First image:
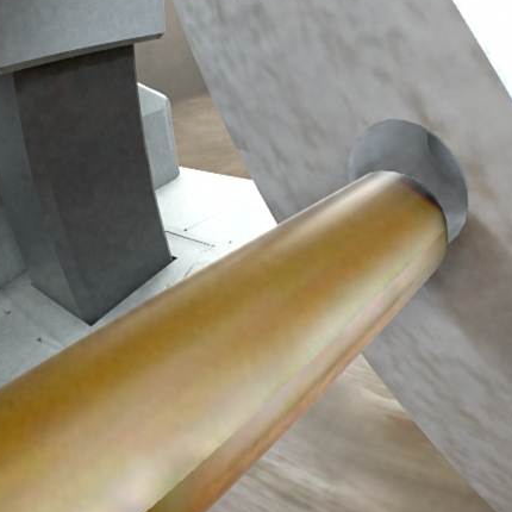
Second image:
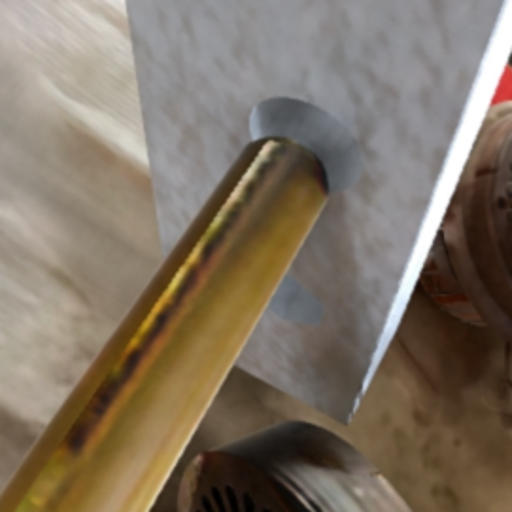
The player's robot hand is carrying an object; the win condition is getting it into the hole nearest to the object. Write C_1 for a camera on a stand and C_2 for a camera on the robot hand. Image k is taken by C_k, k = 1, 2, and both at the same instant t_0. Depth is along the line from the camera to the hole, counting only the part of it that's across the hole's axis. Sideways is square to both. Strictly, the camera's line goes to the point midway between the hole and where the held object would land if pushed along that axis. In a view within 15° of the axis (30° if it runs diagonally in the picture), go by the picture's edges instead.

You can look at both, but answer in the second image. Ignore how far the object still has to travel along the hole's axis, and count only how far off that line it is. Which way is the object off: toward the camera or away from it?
Away from the camera, 5.2 mm.
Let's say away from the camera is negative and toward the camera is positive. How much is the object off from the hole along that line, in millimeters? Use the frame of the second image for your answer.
-5.2 mm
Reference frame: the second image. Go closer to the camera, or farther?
Closer.
